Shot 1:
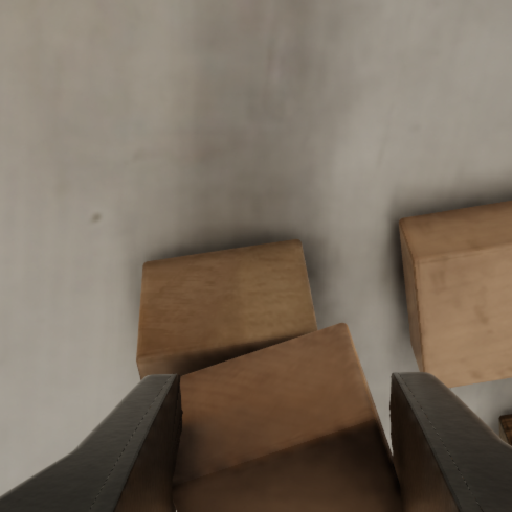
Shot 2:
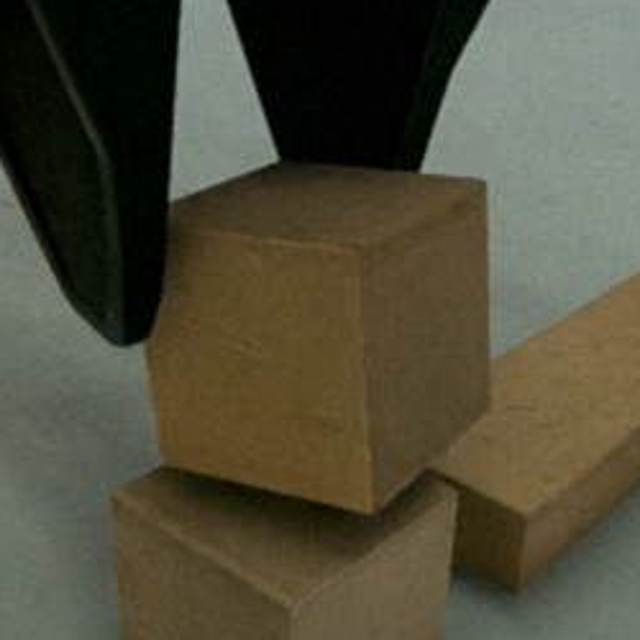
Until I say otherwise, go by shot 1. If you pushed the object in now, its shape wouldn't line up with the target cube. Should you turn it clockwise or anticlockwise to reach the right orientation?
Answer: Turn it clockwise.
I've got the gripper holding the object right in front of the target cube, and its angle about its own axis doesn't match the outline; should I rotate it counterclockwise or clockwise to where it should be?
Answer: Rotate it 10° clockwise.
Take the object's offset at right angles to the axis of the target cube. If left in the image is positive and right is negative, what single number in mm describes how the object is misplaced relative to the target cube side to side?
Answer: -8 mm
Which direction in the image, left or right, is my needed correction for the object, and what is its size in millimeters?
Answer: Left, 8 mm
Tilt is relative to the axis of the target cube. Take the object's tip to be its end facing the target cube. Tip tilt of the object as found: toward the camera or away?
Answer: As found, the tip is tilted 10° away from the camera.
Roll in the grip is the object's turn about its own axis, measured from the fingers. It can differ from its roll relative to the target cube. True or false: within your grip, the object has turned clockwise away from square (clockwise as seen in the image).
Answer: False
